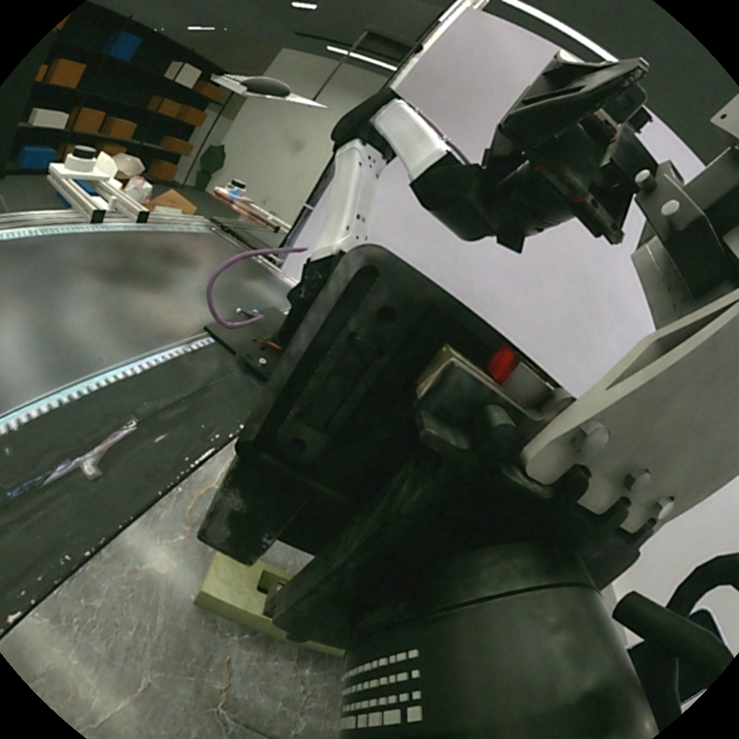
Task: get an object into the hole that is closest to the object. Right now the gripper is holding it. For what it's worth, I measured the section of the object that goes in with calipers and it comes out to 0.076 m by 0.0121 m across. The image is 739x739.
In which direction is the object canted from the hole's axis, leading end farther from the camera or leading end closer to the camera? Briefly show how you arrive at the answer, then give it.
Leading end at [315, 550]
30 mm back along its center line: [339, 523]
If it were straight, that would be at [338, 529]
The difference has a component of 5.4 px farther from the camera
At about 1.33 px/mm, that's 5.4 / 1.33 = 4.1 mm
Its back end leans asin(4.1 / 30) = 8° that way, so its leading end points closer to the camera
So: closer
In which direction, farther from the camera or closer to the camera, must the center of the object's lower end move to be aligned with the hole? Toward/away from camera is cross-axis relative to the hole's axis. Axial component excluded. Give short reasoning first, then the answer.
Leading end at [315, 550], hole at [318, 602]
Gap along the axis ≈ 21.0 mm
Pushed straight in, it lands at [301, 562]
Its miss has a component of 13.3 px farther from the camera
Scale that way ≈ 1.28 px/mm
Offset = 13.3 / 1.28 = 10.4 mm
So: closer
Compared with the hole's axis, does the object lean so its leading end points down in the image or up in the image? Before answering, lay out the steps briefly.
Leading end at [315, 550]
30 mm back along its center line: [339, 523]
If it were straight, that would be at [338, 529]
The difference has a component of 4.6 px up in the image
At about 1.77 px/mm, that's 4.6 / 1.77 = 2.6 mm
Its back end leans asin(2.6 / 30) = 5° that way, so its leading end points down in the image
So: down
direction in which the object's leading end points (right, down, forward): [-0.54, 0.81, 0.24]
